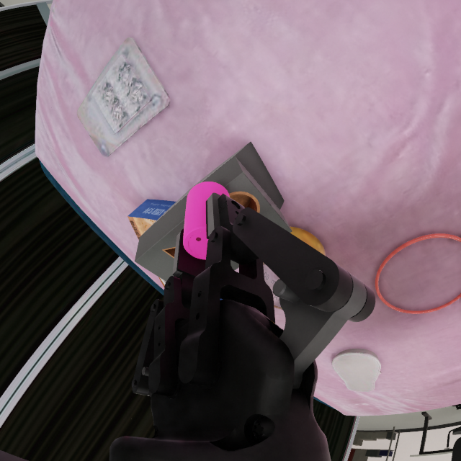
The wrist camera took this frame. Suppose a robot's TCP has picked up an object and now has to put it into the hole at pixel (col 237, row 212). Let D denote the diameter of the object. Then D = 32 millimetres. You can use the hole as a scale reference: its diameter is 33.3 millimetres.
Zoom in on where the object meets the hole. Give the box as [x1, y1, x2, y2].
[150, 140, 310, 300]
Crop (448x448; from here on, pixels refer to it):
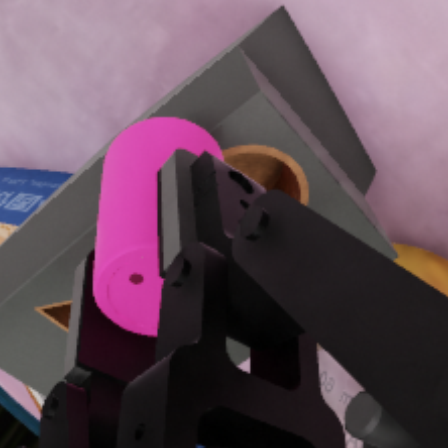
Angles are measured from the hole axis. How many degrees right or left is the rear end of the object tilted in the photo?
6° left.
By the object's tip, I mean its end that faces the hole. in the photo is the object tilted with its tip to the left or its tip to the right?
right
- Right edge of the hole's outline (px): (300, 189)
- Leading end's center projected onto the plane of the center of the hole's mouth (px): (162, 159)
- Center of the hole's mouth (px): (244, 203)
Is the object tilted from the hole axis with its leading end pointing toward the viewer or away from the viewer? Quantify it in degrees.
2° toward
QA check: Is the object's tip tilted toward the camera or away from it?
The tip is tilted 2° toward the camera.
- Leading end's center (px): (164, 169)
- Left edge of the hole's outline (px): (188, 217)
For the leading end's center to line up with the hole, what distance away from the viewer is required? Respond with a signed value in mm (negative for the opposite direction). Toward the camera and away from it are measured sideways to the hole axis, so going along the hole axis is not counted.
+20.5
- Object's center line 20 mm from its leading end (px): (162, 215)
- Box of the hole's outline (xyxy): [187, 152, 300, 249]
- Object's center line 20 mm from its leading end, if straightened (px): (170, 211)
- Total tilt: 6°
